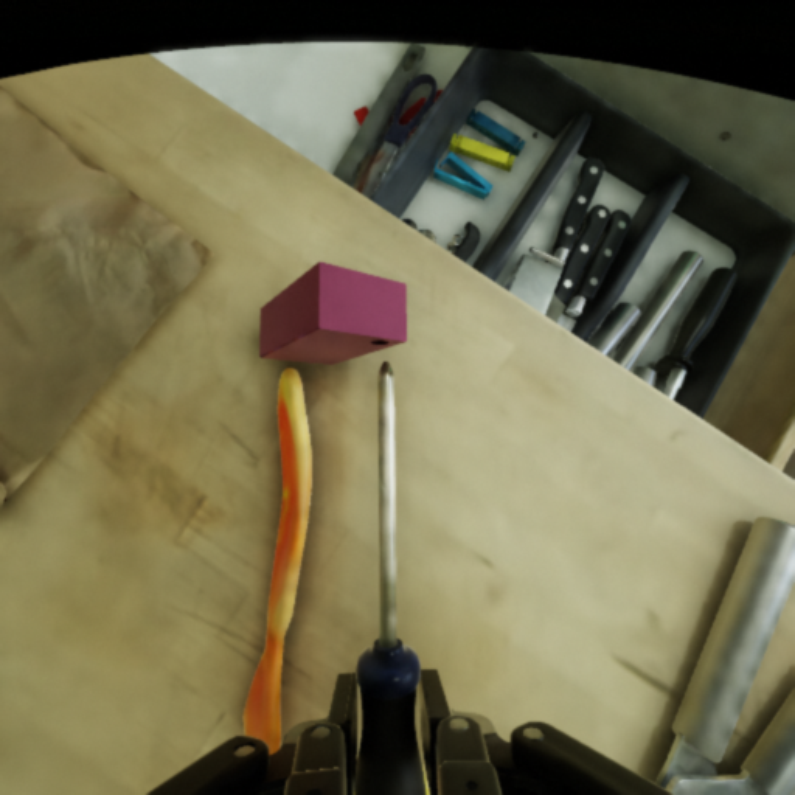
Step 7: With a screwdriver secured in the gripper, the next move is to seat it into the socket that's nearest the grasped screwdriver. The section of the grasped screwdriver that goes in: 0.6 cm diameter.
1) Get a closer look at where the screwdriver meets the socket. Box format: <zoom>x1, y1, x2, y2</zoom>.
<zoom>310, 320, 470, 480</zoom>
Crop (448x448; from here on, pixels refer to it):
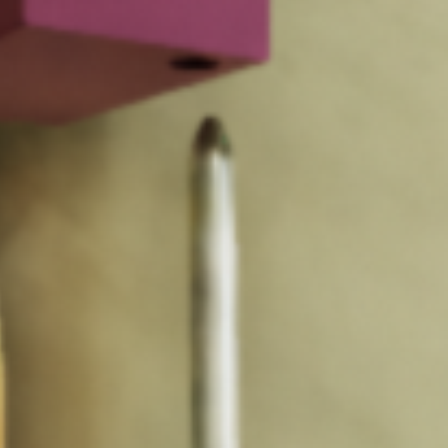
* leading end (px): (210, 116)
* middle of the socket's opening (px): (194, 64)
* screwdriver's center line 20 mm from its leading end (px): (212, 270)
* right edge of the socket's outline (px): (221, 63)
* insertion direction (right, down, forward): [-0.01, -1.00, 0.09]
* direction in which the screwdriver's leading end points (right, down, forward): [-0.01, -1.00, 0.09]
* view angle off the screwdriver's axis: 80°
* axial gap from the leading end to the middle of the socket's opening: 6.5 mm
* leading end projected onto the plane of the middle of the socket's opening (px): (210, 67)
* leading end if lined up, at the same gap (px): (194, 113)
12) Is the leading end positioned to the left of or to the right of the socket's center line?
right
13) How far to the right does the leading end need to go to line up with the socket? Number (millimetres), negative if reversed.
-2.1
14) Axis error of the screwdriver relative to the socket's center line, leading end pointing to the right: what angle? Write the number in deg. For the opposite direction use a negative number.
0
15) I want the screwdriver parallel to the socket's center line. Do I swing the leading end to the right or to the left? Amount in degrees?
0°
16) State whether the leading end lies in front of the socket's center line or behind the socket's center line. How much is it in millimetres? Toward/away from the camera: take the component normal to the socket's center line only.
Can't tell exactly from this view: probably between 1.0 mm behind and 12.0 mm behind. I'd look again from closer, or from another side.
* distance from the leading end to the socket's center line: 3.1 mm
